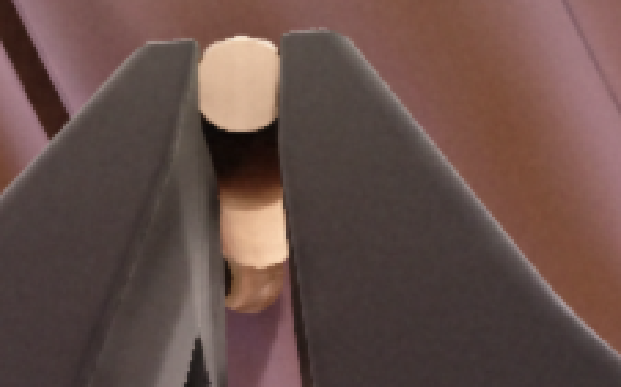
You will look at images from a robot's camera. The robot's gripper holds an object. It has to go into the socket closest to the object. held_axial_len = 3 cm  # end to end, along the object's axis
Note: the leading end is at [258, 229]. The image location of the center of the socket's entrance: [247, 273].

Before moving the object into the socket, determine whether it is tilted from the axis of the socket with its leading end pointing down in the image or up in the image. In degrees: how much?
Down, 13°

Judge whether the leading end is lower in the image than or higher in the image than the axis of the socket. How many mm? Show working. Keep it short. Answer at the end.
Leading end at [258, 229], socket at [247, 273]
Gap along the axis ≈ 5.2 mm
Pushed straight in, it lands at [235, 233]
Its miss has a component of 41.7 px up in the image
Scale that way ≈ 14.41 px/mm
Offset = 41.7 / 14.41 = 2.9 mm
=> Higher, 2.9 mm

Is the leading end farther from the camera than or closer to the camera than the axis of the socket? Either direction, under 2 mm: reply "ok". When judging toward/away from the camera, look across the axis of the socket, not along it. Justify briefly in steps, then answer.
Leading end at [258, 229], socket at [247, 273]
Gap along the axis ≈ 5.2 mm
Pushed straight in, it lands at [235, 233]
Its miss has a component of 6.1 px closer to the camera
Scale that way ≈ 13.59 px/mm
Offset = 6.1 / 13.59 = 0.4 mm
=> ok

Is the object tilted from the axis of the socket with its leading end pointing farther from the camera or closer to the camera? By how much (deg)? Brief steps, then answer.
Leading end at [258, 229]
30 mm back along its center line: [241, 85]
If it were straight, that would be at [454, 192]
The difference has a component of 176.7 px closer to the camera
At about 19.37 px/mm, that's 176.7 / 19.37 = 9.1 mm
Its rear end leans asin(9.1 / 30) = 18° that way, so its leading end points farther from the camera
=> Farther, 18°
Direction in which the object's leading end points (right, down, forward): [0.08, 0.35, 0.93]
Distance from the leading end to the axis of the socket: 2.9 mm
